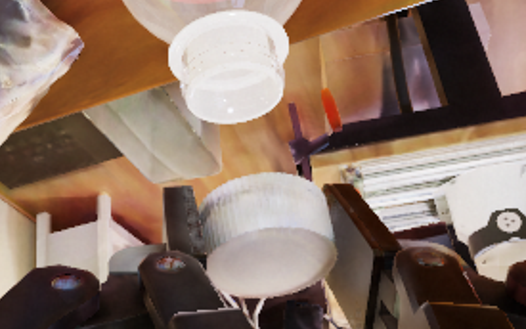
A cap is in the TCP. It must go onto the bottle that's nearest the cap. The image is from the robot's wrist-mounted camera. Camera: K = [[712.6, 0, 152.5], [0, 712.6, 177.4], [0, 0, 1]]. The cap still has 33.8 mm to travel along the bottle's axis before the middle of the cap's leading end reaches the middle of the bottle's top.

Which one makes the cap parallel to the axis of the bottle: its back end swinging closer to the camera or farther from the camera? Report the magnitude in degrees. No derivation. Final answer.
Farther, 10°
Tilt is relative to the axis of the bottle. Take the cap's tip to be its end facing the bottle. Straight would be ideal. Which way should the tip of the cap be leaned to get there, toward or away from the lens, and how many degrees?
Toward the lens, 10°
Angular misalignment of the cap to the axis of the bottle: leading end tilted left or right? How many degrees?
Left, 2°
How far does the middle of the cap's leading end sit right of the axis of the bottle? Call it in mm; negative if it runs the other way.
2.1
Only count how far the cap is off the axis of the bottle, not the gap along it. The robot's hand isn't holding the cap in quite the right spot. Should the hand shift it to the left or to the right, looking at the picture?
It should shift it to the left.
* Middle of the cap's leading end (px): (260, 212)
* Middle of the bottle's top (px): (234, 96)
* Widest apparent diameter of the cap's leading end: 132 px
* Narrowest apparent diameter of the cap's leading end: 76 px
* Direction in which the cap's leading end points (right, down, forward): [-0.05, -0.77, 0.64]
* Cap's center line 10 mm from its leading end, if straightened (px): (266, 252)
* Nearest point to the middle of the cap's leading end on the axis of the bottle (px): (251, 214)
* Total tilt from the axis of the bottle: 10°
